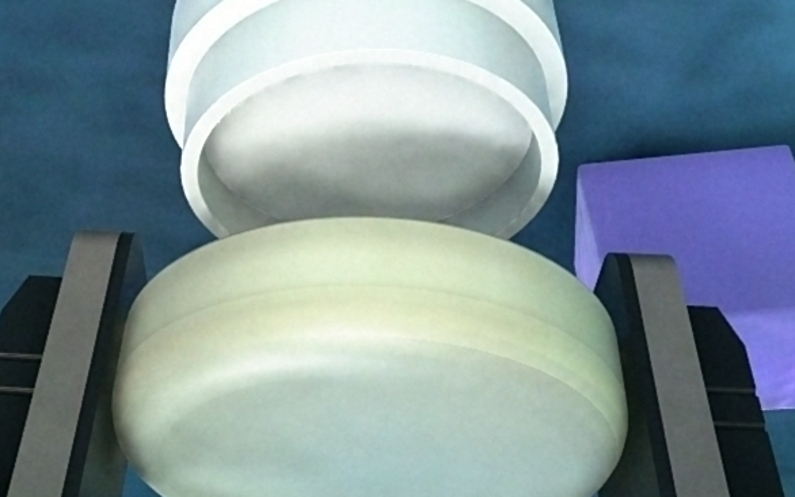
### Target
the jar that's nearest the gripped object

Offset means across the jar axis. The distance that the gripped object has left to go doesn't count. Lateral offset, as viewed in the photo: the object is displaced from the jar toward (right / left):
Left
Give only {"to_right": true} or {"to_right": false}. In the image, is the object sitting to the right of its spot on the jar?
{"to_right": false}
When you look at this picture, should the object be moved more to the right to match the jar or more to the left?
right
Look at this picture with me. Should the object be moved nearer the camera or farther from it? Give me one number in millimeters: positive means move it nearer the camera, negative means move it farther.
+9 mm
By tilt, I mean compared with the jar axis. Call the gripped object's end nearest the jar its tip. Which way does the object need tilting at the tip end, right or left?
Left
